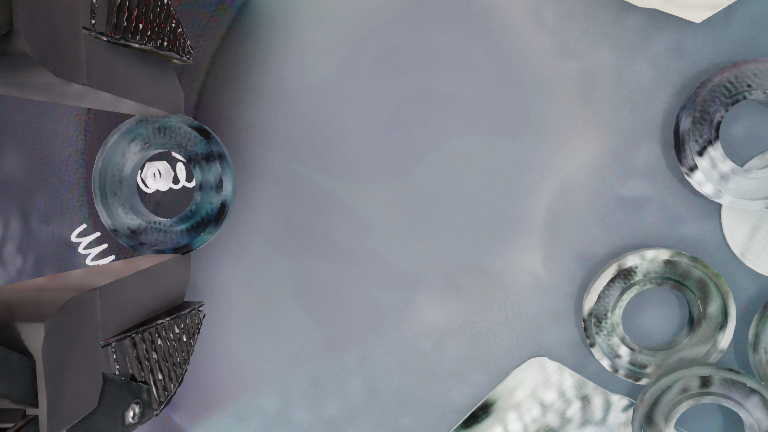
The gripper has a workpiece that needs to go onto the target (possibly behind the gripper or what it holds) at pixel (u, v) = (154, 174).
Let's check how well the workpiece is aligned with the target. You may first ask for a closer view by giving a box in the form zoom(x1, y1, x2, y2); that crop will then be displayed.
zoom(50, 60, 260, 270)
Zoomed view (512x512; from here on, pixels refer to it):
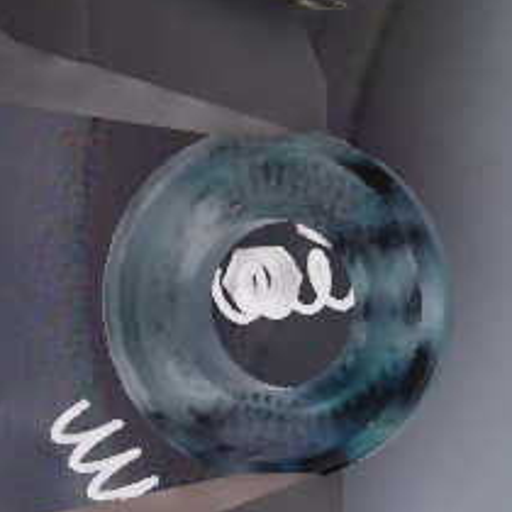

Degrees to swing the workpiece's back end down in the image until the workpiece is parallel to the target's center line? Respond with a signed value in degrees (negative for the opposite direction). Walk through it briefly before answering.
Leading end at [290, 304]
10 mm back along its center line: [252, 304]
If it were straight, that would be at [251, 306]
The difference has a component of 2.1 px up in the image
At about 7.69 px/mm, that's 2.1 / 7.69 = 0.3 mm
Its back end leans asin(0.3 / 10) = 2° that way, so its leading end points down in the image
So: 2

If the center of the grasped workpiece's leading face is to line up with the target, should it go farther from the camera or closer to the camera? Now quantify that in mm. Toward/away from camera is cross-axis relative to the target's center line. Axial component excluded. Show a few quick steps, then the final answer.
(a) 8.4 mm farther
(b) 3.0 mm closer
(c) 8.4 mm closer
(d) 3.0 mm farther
Leading end at [290, 304], target at [253, 278]
Gap along the axis ≈ 6.0 mm
Pushed straight on, it lands at [311, 304]
Its miss has a component of 55.9 px closer to the camera
Scale that way ≈ 6.66 px/mm
Offset = 55.9 / 6.66 = 8.4 mm
So: a

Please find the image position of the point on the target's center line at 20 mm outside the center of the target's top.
[171, 278]

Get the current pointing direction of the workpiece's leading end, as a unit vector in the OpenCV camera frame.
[0.10, -0.05, 0.99]

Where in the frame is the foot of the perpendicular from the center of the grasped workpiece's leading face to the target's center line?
[231, 278]
